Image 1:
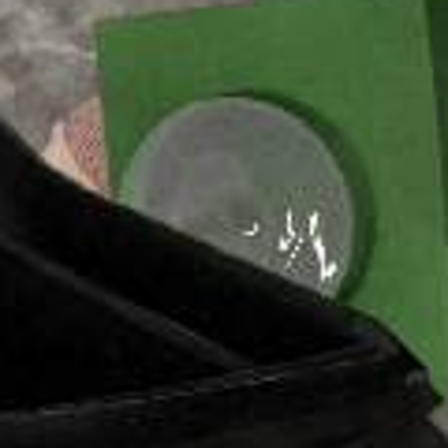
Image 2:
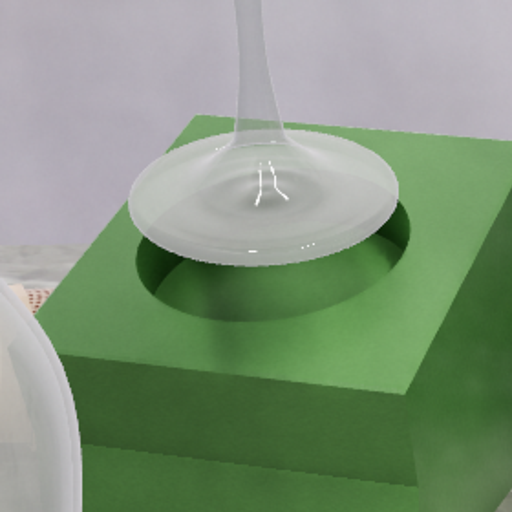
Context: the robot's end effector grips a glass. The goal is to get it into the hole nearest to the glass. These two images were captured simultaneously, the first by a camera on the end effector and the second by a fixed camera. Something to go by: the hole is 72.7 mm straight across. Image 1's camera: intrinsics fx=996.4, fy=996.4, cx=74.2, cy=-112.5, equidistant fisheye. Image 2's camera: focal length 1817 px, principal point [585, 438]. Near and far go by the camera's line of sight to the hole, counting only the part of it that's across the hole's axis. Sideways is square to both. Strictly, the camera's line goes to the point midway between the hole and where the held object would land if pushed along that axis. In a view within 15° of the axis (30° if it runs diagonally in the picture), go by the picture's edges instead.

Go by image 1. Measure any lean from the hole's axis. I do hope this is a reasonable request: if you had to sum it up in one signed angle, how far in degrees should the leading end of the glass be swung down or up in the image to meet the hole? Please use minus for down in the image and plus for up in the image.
+3.6°
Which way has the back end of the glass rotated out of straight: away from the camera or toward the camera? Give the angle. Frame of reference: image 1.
Toward the camera, 4.7°
